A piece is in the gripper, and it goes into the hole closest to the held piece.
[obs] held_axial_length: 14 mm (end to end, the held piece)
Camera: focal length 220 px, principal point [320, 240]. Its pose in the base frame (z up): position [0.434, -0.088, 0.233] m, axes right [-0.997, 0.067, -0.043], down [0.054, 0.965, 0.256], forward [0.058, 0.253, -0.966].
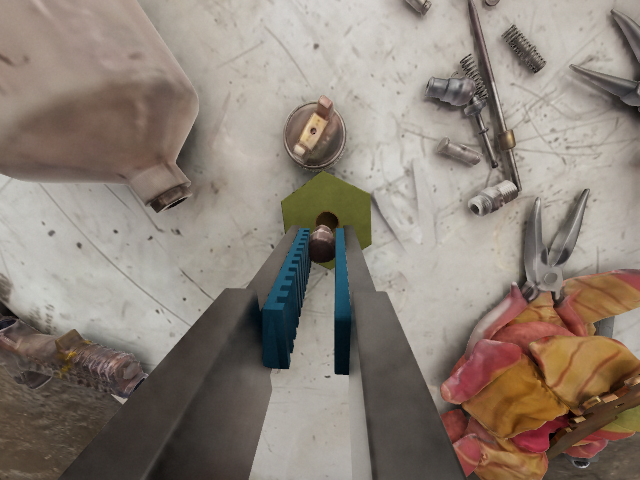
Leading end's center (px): [322, 232]
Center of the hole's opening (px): [327, 223]
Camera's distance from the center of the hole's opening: 12.2 cm
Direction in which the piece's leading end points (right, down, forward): [0.06, -0.54, 0.84]
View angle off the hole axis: 11°
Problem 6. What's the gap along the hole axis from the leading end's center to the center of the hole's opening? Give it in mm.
Can't tell exactly from nearly end-on: about 24 to 37 mm. A look from the side would settle it.
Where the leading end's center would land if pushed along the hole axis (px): [324, 220]
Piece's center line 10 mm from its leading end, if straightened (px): [321, 238]
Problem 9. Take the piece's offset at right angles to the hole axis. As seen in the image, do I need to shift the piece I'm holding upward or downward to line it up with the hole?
downward
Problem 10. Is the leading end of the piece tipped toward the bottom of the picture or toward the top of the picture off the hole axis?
Up
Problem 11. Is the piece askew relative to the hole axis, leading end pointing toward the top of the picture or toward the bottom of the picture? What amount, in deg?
Up, 18°
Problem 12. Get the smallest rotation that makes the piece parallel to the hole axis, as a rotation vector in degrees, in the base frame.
[18, -2, 0]
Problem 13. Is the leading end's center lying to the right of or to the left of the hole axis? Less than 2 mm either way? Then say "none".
none
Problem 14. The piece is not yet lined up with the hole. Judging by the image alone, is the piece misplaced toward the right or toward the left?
Toward the left
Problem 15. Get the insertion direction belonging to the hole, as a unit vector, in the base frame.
[0.00, 0.00, -1.00]
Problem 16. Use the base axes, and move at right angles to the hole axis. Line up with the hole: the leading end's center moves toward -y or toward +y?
+y
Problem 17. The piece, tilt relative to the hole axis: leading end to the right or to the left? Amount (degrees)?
Right, 1°
